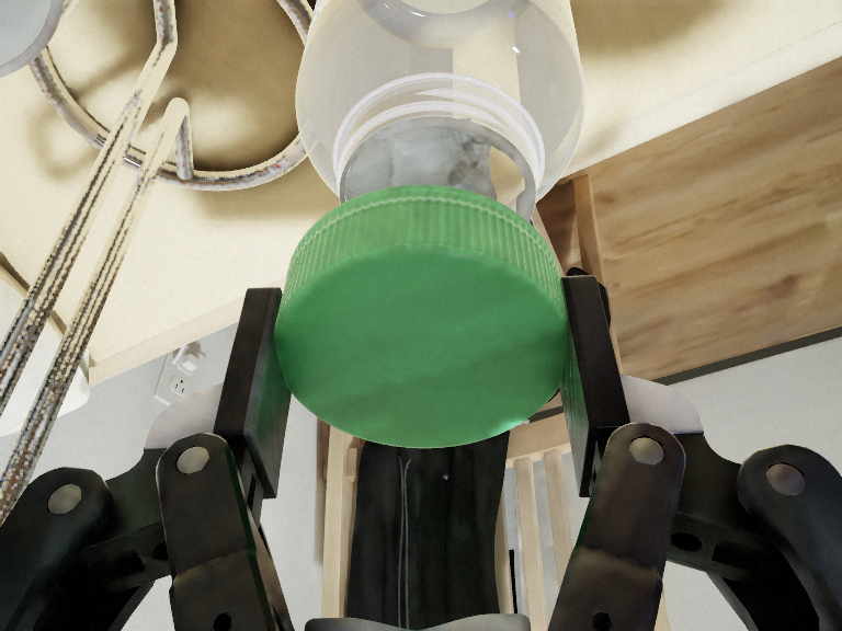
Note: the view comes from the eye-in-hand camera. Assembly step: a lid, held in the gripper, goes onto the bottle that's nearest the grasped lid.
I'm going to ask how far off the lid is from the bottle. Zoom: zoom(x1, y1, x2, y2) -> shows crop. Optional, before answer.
zoom(210, 20, 650, 460)
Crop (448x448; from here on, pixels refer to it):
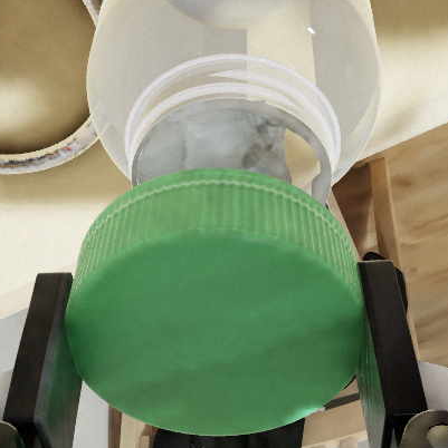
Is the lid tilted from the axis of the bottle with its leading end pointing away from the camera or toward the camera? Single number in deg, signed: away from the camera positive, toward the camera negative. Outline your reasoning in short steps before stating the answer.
If it were straight, the lid would be seen about 49° from end-on
It's seen about 43° from end-on
Its back end leans 49 - 43 = 6° toward the camera, so its leading end points away from the camera
=> 6
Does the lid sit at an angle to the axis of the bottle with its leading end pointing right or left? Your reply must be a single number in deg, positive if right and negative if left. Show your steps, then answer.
Leading end at [216, 283]
10 mm back along its center line: [215, 317]
If it were straight, that would be at [215, 320]
The difference has a component of 0.8 px right
At about 4.93 px/mm, that's 0.8 / 4.93 = 0.2 mm
Its back end leans asin(0.2 / 10) = 1° that way, so its leading end points left
=> -1
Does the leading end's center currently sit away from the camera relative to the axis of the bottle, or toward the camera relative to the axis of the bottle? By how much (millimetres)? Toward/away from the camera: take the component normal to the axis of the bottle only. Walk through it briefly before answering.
Leading end at [216, 283], bottle at [231, 183]
Gap along the axis ≈ 32.9 mm
Pushed straight on, it lands at [221, 180]
Its miss has a component of 2.2 px toward the camera
Scale that way ≈ 3.16 px/mm
Offset = 2.2 / 3.16 = 0.7 mm
=> 0.7 mm toward
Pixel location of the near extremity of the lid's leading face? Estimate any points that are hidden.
[219, 166]
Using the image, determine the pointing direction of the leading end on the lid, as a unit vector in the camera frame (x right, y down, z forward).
[0.02, -0.69, 0.72]
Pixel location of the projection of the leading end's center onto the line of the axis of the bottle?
[227, 286]
